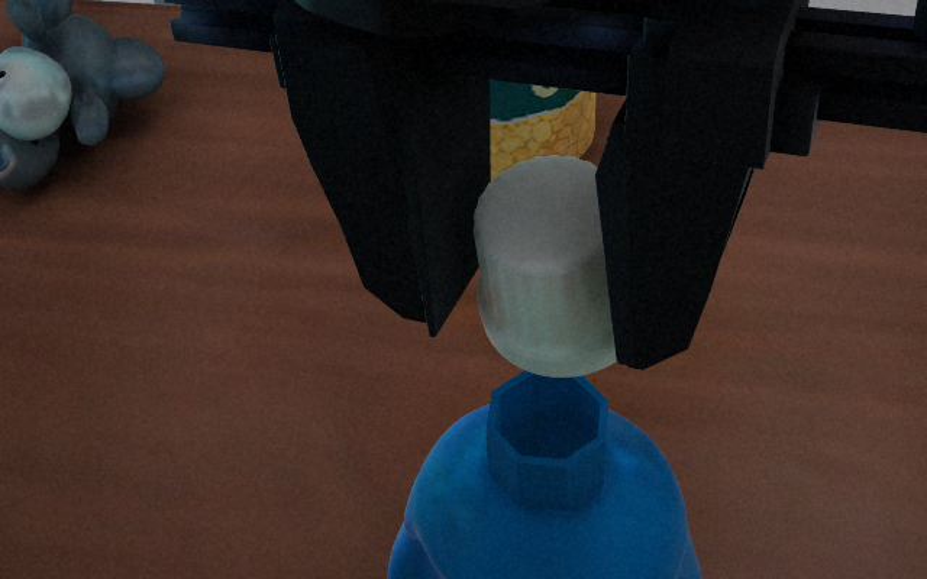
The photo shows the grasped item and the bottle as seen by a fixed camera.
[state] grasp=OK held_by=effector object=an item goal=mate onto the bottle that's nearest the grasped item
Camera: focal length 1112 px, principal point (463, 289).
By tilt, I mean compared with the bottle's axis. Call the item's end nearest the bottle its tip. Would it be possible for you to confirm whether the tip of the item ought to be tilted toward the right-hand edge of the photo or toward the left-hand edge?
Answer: It ought to be tilted toward the left-hand edge.

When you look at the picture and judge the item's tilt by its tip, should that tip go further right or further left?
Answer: The tip should go further left.

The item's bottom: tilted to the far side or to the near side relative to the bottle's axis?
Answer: Far side

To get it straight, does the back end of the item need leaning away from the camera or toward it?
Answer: Away from the camera

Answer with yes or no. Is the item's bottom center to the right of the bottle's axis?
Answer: Yes

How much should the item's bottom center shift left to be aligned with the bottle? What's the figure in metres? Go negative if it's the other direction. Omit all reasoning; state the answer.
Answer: 0.0028

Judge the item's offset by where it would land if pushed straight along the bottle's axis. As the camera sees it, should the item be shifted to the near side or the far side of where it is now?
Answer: the near side
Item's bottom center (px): (566, 306)
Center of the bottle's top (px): (548, 415)
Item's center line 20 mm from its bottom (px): (550, 226)
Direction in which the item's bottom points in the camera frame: [0.19, 0.56, 0.81]
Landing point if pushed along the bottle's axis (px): (565, 388)
